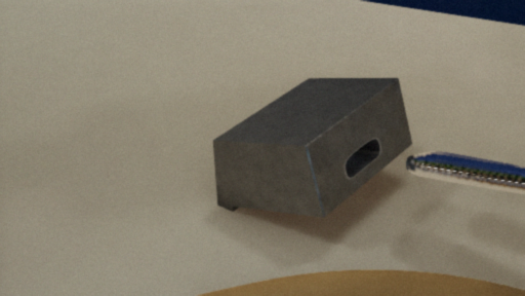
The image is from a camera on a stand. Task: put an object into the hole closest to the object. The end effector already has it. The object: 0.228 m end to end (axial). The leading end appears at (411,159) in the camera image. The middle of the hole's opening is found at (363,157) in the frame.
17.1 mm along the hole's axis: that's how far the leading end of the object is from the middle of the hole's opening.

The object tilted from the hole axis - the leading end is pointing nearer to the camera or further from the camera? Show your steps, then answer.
If it were straight, the object would be seen about 58° from end-on
It's seen about 62° from end-on
Its back end leans 62 - 58 = 4° further from the camera, so its leading end points nearer to the camera
So: nearer
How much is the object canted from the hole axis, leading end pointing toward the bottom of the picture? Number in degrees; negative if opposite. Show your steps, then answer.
Leading end at (411,159)
30 mm back along its center line: (495,175)
If it were straight, that would be at (493,165)
The difference has a component of 10.1 px toward the bottom of the picture
At about 3.2 px/mm, that's 10.1 / 3.2 = 3.2 mm
Its back end leans asin(3.2 / 30) = 6° that way, so its leading end points toward the top of the picture
So: -6
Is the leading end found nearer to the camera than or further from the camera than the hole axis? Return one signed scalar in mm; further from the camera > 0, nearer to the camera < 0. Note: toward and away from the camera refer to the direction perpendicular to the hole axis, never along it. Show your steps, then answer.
Leading end at (411,159), hole at (363,157)
Gap along the axis ≈ 17.1 mm
Pushed straight in, it lands at (369,156)
Its miss has a component of 6.6 px further from the camera
Scale that way ≈ 1.68 px/mm
Offset = 6.6 / 1.68 = 3.9 mm
So: 3.9
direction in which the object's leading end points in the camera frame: [-0.78, -0.16, 0.60]
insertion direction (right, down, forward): [-0.75, -0.05, 0.67]
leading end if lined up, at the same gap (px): (405,160)
